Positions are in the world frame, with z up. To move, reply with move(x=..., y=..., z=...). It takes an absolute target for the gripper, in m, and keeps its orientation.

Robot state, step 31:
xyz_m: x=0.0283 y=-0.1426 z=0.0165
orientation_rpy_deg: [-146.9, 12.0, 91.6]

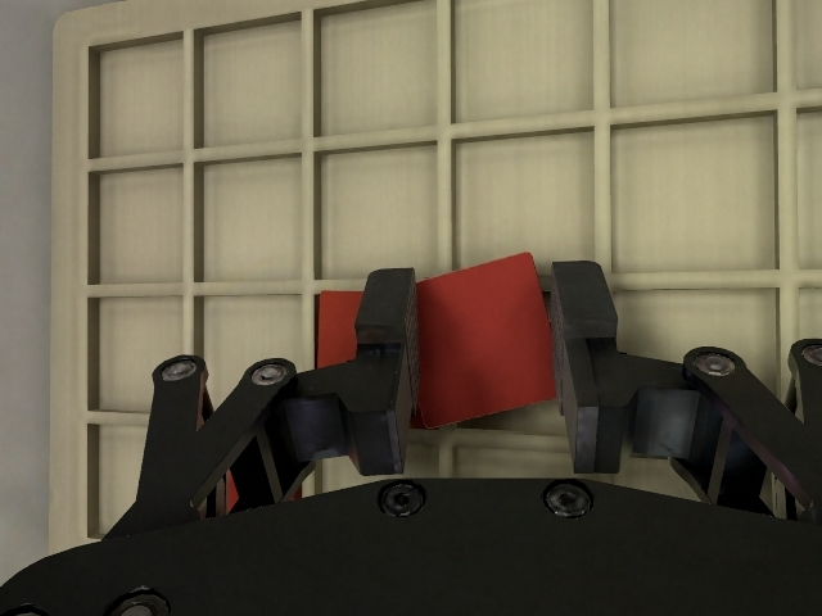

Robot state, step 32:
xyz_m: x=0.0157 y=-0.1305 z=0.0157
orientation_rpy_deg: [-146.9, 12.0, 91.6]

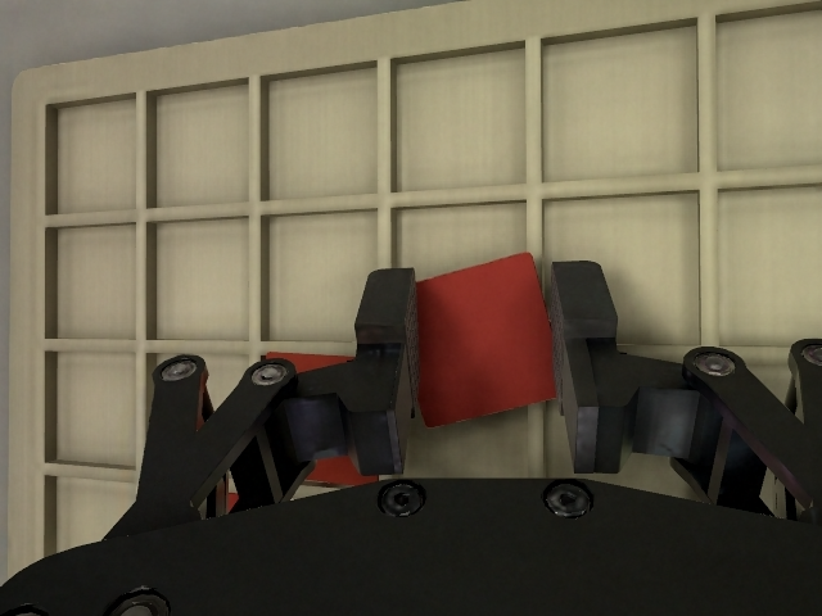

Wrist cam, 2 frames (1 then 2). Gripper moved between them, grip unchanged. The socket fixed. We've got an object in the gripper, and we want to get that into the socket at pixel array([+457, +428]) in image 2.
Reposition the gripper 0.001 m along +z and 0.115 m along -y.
move(x=0.0157, y=-0.2455, z=0.0167)
